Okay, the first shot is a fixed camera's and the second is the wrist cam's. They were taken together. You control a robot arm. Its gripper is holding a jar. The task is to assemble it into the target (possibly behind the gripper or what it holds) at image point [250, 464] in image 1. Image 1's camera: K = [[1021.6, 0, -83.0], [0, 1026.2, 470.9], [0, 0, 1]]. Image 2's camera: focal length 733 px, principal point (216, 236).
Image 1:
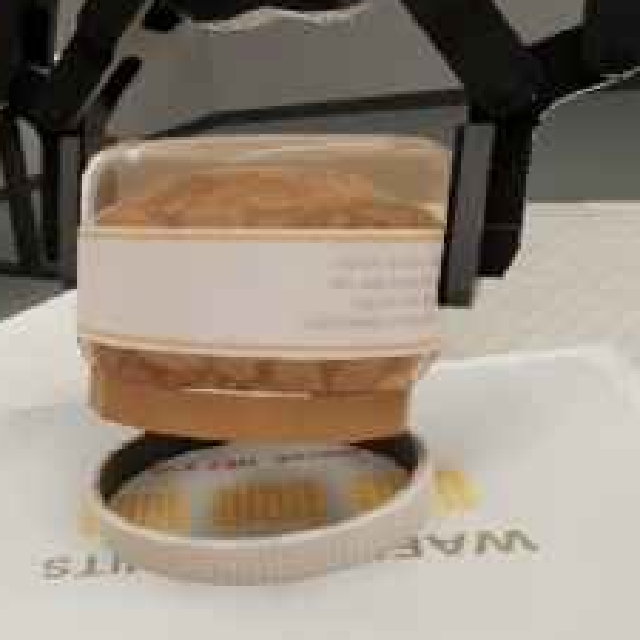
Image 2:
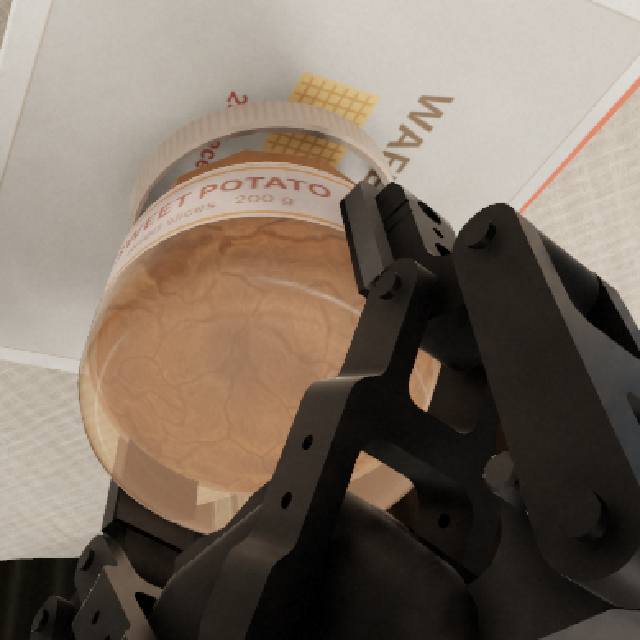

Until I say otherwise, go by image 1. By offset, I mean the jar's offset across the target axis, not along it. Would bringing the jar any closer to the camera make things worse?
No

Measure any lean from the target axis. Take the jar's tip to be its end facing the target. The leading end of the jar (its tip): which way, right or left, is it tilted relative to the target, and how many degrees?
Left, 10°

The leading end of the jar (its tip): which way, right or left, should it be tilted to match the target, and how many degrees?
Right, 10°

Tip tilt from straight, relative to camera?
12° toward the camera.

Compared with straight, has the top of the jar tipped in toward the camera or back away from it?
It has tipped 12 degrees back away from the camera.

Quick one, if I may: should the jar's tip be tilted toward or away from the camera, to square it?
Away
